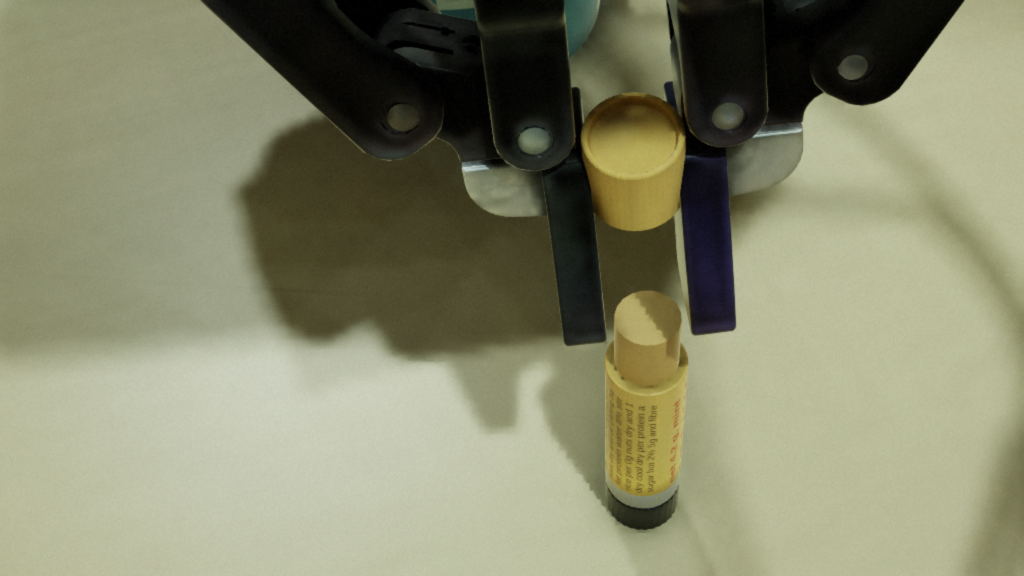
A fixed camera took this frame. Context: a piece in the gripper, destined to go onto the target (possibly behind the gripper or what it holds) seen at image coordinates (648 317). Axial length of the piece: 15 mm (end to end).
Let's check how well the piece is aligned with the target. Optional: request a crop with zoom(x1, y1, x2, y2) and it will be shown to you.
zoom(510, 50, 870, 410)
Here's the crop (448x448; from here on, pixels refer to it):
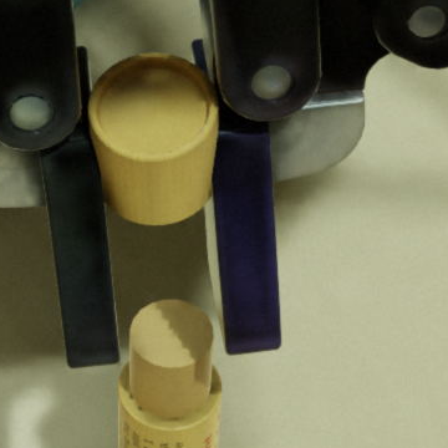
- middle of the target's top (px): (171, 333)
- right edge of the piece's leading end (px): (218, 173)
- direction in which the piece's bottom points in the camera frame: [0.10, 0.47, 0.87]
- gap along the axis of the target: 34.4 mm
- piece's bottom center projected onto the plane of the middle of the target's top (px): (153, 332)
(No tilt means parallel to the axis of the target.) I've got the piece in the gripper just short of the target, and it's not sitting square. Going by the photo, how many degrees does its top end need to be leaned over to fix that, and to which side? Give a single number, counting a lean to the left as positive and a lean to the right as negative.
-2°
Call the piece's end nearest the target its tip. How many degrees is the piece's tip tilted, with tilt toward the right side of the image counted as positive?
2°
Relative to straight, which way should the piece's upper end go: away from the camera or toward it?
Its upper end should go away from the camera.
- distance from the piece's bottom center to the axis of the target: 2.6 mm
